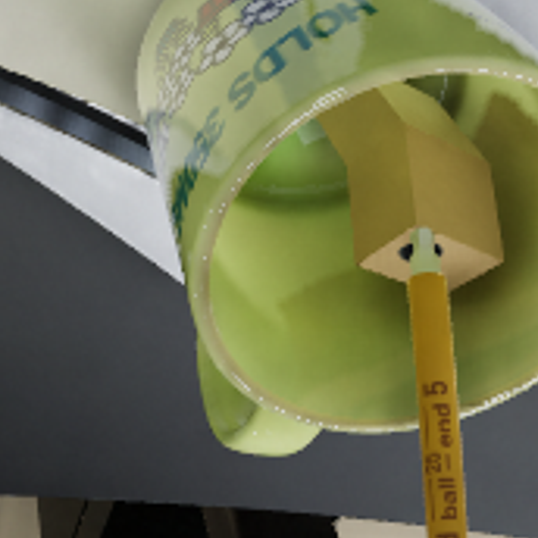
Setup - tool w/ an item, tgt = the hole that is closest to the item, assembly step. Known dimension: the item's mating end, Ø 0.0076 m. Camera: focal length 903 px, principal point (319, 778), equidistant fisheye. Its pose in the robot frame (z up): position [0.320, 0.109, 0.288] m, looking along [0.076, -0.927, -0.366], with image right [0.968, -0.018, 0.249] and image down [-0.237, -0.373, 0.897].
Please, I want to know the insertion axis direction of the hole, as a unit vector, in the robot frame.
[0.19, 0.39, -0.90]
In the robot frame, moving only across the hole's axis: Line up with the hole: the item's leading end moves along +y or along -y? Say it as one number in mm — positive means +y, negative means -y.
-10.6
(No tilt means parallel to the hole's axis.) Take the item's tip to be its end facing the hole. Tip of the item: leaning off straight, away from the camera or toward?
Toward
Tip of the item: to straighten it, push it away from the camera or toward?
Away
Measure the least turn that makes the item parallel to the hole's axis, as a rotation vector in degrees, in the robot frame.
[-6, 0, -1]
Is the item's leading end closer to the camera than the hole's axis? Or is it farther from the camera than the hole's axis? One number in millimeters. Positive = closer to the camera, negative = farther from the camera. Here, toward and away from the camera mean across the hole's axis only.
11.6
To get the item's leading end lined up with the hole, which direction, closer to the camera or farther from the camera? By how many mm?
Farther, 11.6 mm
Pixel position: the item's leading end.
(422, 230)
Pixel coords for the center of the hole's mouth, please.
(421, 252)
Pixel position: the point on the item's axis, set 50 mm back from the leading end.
(443, 465)
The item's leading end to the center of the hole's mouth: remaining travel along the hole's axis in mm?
1.9 mm
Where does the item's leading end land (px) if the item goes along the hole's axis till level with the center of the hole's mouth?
(421, 223)
